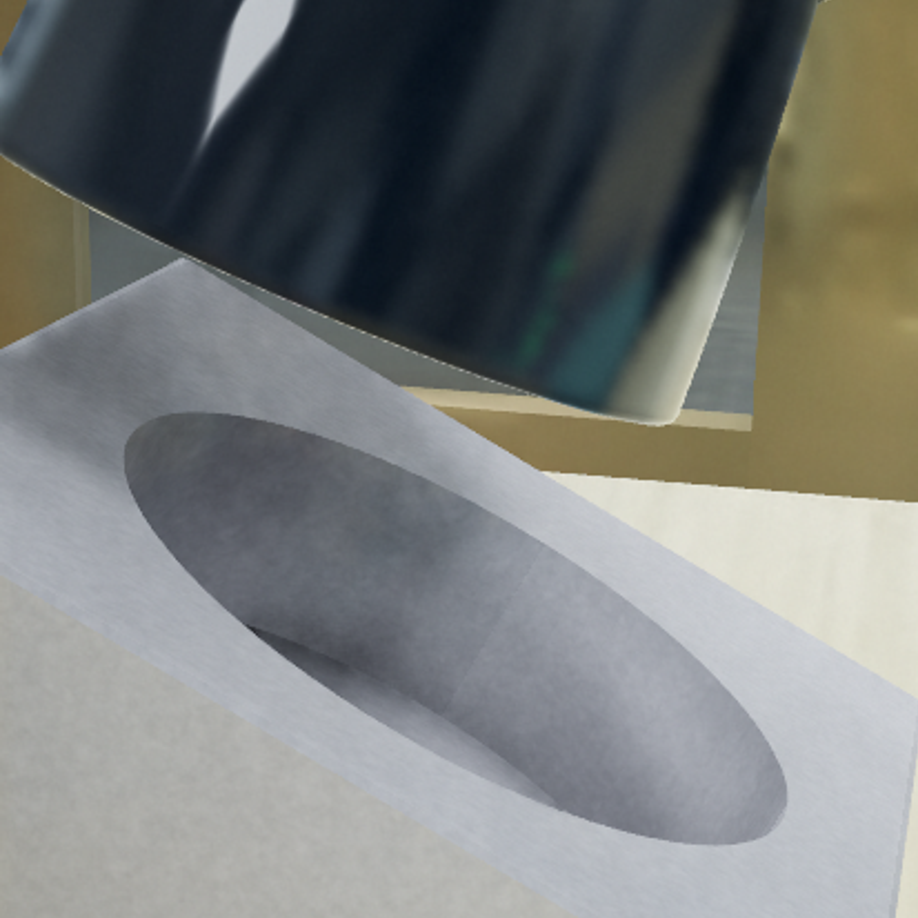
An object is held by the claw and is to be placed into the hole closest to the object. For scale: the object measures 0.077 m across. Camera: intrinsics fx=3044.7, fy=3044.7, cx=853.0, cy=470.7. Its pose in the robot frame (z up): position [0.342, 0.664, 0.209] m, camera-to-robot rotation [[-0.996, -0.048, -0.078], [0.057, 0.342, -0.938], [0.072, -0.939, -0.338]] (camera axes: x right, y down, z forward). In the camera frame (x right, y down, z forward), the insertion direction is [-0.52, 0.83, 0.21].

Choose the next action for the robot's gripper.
Swing the object's back end 7 degrees right and 8 degrees towards the camera, pivoting on its leading end. Move the object 30.0 mm right and 2.3 mm towards the camera. Then guide it straight in.

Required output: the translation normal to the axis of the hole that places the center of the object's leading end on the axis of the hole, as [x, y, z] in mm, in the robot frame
[-26.4, 5.1, -13.3]

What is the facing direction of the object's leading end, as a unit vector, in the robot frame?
[0.35, 0.20, -0.91]

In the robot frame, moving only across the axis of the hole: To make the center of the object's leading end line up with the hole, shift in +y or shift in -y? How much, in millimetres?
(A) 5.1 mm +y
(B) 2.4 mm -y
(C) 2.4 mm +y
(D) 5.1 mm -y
A

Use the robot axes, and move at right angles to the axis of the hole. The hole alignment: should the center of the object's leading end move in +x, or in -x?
-x

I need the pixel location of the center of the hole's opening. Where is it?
(466, 618)

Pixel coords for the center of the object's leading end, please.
(330, 274)

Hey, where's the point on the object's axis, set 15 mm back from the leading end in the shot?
(387, 140)

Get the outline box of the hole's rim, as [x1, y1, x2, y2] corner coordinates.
[123, 413, 787, 844]

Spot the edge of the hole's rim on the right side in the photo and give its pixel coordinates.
(788, 800)

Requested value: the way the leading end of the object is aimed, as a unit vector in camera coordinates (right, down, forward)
[-0.41, 0.91, 0.09]

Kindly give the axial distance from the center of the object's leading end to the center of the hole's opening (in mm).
24.3

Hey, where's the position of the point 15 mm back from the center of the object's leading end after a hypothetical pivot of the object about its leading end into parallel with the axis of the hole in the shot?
(401, 150)
